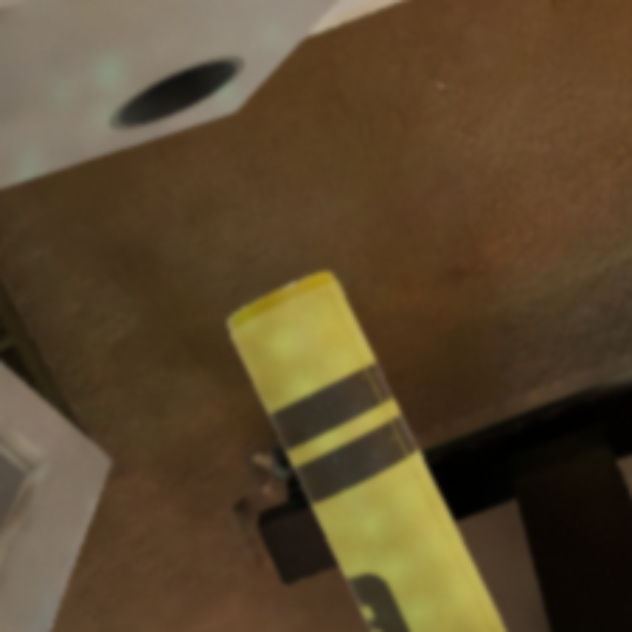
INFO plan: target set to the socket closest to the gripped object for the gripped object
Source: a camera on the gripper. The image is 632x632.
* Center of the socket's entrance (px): x=178, y=93
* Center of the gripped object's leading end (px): x=278, y=294
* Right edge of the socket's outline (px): x=235, y=65
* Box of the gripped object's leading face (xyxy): [223, 268, 331, 320]
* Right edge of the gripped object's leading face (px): x=331, y=269
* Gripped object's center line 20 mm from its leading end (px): x=404, y=560
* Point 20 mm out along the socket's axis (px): x=303, y=339
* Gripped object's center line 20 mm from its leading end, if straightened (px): x=411, y=557
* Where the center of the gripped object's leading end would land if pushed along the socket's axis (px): x=171, y=86
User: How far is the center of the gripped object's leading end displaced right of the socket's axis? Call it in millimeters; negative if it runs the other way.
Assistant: -0.1
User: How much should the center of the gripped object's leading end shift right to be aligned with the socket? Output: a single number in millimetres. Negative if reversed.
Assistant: 0.1
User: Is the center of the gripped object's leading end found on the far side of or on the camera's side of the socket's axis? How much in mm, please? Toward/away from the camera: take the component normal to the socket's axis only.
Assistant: Camera's side, 2.5 mm
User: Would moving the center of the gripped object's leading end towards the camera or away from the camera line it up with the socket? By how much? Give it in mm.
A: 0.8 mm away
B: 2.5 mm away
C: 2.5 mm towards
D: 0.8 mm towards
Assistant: B
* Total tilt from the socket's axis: 2 degrees
